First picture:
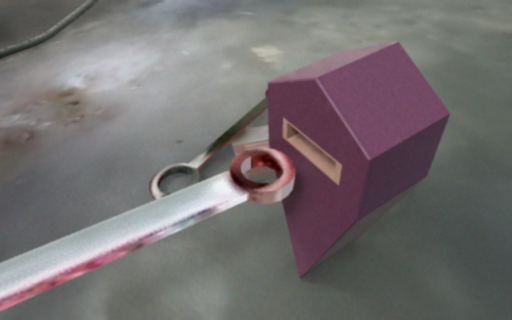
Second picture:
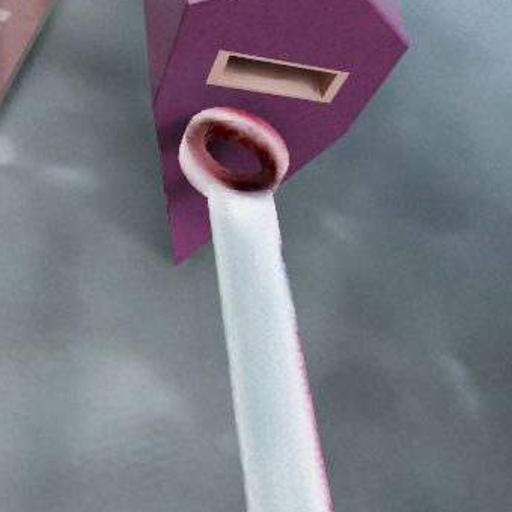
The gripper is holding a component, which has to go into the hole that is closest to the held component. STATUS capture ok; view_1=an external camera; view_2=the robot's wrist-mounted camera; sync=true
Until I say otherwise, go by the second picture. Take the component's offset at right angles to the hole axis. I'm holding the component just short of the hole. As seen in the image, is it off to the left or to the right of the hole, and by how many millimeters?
To the left, 13 mm
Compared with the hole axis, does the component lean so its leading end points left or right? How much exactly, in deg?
1 degree left
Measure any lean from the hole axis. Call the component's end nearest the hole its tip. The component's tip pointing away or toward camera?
away
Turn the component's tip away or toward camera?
toward
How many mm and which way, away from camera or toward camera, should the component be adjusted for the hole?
6 mm toward the camera.
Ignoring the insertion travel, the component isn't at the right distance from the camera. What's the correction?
Bring it closer to the camera.
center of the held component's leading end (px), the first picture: [288, 163]
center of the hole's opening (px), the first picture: [309, 149]
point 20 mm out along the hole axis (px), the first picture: [262, 174]
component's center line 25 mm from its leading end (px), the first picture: [230, 188]
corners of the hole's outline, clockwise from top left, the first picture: [287, 122], [336, 162], [333, 179], [286, 139]
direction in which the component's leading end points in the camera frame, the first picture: [0.84, -0.34, 0.43]
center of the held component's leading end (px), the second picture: [227, 117]
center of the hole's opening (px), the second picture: [278, 78]
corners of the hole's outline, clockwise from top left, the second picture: [230, 55], [337, 73], [321, 99], [217, 82]
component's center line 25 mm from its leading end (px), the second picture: [241, 203]
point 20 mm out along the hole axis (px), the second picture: [292, 151]
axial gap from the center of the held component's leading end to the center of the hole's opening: 3 mm
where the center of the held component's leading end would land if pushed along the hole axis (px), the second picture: [226, 108]
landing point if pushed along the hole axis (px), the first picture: [293, 160]
